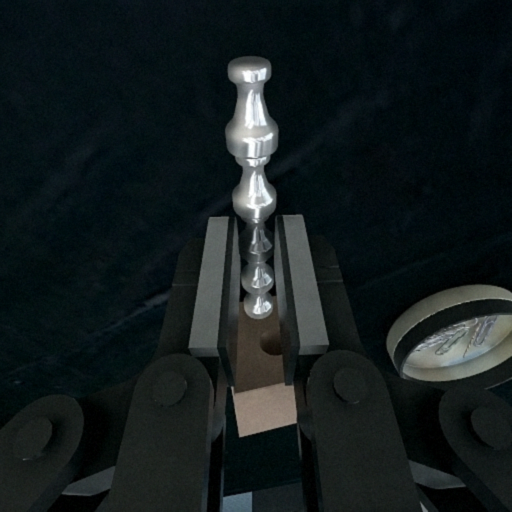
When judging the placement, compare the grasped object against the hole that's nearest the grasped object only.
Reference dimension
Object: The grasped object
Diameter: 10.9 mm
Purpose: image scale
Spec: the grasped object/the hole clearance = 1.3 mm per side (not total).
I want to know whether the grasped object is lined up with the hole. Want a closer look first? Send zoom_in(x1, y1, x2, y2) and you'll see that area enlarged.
zoom_in(150, 150, 350, 350)
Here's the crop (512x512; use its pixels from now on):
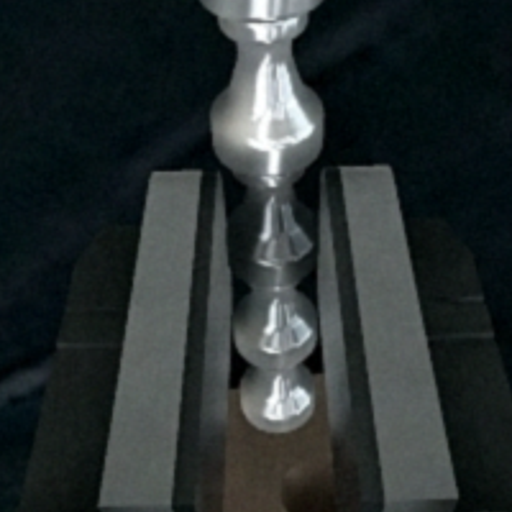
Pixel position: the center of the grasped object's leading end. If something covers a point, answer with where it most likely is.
[277, 401]
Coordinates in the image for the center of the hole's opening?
[320, 491]
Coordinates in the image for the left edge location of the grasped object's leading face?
[241, 401]
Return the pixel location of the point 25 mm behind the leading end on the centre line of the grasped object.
[273, 294]
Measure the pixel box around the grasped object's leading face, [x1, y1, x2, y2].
[241, 371, 314, 434]
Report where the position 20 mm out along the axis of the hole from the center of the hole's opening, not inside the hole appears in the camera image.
[322, 406]
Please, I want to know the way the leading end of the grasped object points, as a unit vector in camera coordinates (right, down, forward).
[0.03, 0.67, 0.75]
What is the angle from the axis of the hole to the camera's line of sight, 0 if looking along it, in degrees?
38
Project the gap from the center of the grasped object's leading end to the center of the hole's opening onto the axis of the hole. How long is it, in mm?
21.4 mm
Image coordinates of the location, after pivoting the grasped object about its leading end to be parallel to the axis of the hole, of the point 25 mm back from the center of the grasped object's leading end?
[274, 265]
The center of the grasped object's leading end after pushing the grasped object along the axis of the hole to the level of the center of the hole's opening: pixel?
[280, 492]
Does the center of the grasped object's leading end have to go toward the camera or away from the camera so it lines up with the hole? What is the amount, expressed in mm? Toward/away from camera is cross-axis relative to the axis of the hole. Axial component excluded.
0.3 mm away
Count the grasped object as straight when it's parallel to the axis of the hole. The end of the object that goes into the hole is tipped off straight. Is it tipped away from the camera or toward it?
away
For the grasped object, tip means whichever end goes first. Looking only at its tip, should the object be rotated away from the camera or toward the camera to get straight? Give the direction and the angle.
Toward the camera, 12°
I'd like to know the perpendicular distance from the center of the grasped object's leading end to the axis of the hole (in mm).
6.6
